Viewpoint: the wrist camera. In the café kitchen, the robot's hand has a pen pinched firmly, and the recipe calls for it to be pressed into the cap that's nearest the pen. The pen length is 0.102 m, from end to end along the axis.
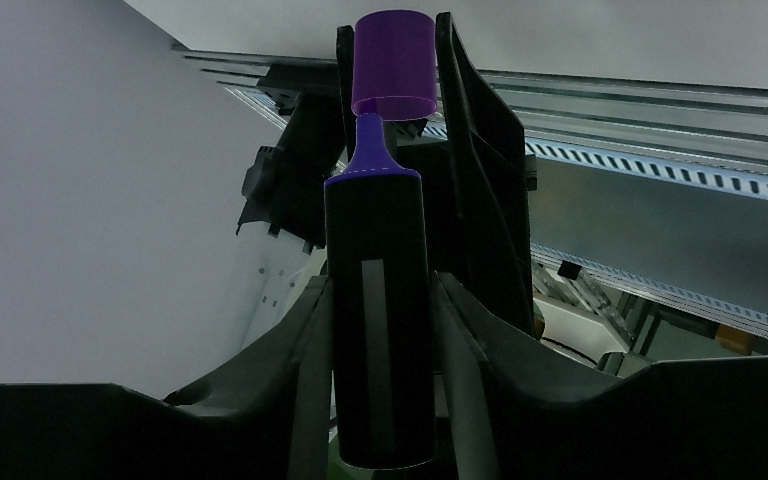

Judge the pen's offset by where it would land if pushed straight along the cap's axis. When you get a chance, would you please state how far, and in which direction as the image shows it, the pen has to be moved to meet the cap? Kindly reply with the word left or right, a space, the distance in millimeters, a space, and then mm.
right 8.0 mm

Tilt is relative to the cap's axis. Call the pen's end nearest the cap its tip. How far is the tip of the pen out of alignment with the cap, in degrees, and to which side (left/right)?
4 degrees, left

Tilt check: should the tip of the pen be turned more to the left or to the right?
right

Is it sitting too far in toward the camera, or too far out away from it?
Too far in toward the camera

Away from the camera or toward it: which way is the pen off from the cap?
toward
